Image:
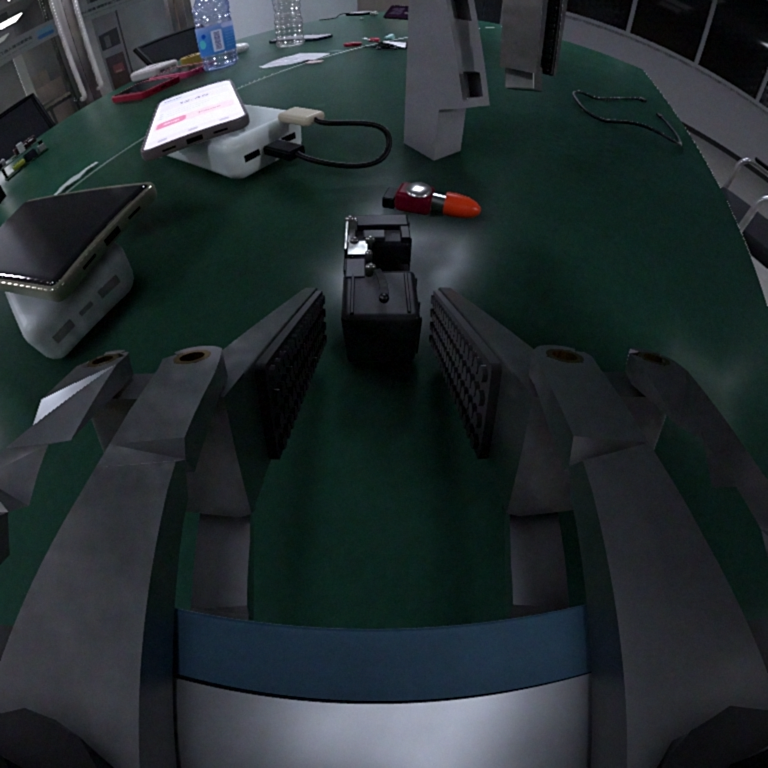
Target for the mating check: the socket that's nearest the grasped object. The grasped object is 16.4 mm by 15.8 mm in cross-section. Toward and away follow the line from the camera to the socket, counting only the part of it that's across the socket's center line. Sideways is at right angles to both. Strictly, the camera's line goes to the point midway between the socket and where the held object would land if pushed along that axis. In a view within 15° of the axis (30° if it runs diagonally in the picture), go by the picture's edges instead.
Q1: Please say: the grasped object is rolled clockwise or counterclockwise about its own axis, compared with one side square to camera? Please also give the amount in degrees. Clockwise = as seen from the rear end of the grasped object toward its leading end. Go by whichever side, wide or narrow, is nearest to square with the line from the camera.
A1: clockwise, 6°

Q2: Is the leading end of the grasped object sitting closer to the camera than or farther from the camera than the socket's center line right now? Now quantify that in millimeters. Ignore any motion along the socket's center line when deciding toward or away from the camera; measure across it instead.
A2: closer, 5 mm

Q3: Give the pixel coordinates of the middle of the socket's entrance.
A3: [473, 84]

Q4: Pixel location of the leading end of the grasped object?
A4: [510, 76]

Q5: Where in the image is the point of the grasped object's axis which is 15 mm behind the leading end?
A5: [534, 78]

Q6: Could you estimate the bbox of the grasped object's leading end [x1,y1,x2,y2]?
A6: [504, 62, 516, 90]

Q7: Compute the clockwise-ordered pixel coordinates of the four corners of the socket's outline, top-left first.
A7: [462, 71], [479, 71], [483, 97], [466, 98]

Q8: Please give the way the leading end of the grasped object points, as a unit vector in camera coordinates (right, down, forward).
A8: [-0.74, -0.40, 0.54]

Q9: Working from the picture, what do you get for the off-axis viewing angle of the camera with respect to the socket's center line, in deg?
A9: 56°

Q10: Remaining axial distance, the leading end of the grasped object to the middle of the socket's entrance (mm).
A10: 30 mm

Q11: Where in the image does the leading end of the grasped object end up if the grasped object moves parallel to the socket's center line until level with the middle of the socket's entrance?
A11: [468, 79]
